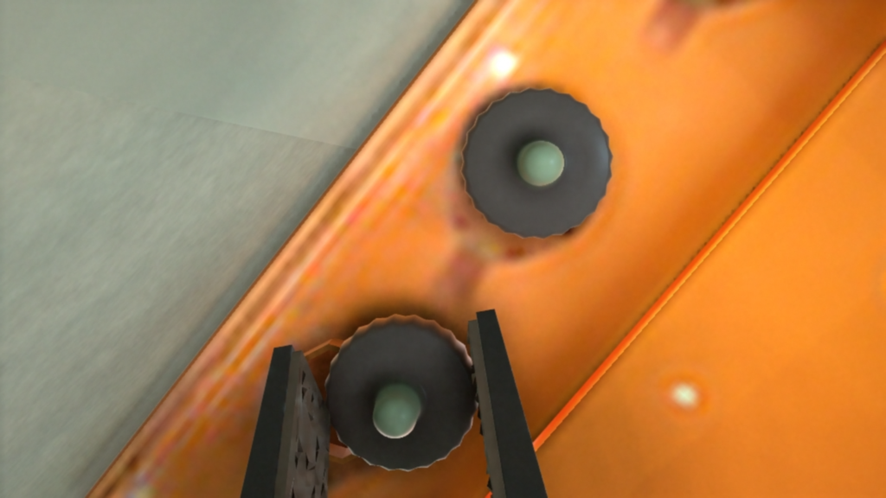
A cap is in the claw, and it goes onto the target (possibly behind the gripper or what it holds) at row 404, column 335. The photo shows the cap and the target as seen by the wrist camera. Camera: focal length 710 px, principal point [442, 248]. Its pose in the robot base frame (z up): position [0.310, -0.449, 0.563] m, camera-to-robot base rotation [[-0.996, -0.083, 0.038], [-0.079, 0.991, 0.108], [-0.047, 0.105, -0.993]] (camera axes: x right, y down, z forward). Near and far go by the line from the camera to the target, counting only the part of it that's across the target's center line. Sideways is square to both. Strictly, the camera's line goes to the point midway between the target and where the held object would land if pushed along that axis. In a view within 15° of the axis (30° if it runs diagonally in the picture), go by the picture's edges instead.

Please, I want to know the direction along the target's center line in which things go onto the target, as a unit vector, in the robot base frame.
[0.00, 0.00, -1.00]
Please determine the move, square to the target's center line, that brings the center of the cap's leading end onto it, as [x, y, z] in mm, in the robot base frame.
[16.7, 7.1, 0.0]
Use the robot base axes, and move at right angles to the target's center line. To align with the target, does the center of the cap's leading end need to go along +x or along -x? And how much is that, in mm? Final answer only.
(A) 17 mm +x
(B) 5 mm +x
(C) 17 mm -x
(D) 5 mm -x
A
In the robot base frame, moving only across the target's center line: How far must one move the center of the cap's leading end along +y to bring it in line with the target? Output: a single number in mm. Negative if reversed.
7
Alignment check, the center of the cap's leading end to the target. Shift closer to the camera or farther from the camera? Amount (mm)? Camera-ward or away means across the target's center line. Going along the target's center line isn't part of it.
Farther, 13 mm
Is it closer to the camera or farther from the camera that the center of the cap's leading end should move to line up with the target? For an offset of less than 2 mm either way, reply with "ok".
Farther
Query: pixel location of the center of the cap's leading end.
[403, 386]
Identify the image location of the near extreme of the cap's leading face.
[436, 320]
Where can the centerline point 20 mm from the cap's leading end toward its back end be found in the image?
[395, 413]
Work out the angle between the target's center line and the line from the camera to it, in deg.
21.4 degrees
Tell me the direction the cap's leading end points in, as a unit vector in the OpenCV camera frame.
[0.03, -0.10, 0.99]
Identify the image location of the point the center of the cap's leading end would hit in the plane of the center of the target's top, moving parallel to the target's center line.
[405, 382]
